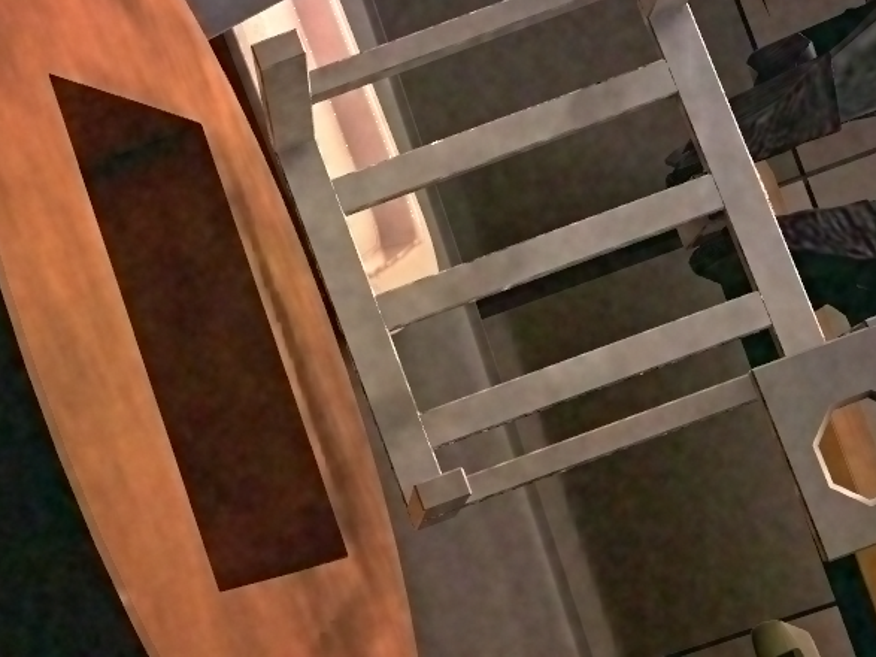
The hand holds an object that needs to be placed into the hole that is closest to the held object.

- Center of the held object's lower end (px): [337, 304]
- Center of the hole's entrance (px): [209, 332]
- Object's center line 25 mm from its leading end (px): [496, 247]
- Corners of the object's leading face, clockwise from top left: [249, 43], [423, 513], [414, 532], [267, 135]
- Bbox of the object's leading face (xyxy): [249, 43, 423, 532]
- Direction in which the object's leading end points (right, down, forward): [-0.94, 0.34, 0.00]
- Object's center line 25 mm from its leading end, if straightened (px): [494, 247]
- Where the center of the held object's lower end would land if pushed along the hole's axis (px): [233, 342]
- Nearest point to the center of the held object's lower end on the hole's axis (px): [316, 293]
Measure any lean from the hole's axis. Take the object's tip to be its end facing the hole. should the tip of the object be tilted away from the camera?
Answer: yes
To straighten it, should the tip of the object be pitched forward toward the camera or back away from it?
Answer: The tip should be pitched back away from the camera.
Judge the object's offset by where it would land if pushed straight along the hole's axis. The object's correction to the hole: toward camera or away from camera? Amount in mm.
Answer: Toward camera, 11.6 mm.
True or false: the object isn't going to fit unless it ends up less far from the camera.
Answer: True
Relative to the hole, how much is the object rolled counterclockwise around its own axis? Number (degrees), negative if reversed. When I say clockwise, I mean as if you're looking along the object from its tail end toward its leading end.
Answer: -0.6
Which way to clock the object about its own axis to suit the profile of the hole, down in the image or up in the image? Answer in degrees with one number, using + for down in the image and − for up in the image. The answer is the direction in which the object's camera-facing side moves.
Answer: 0.6
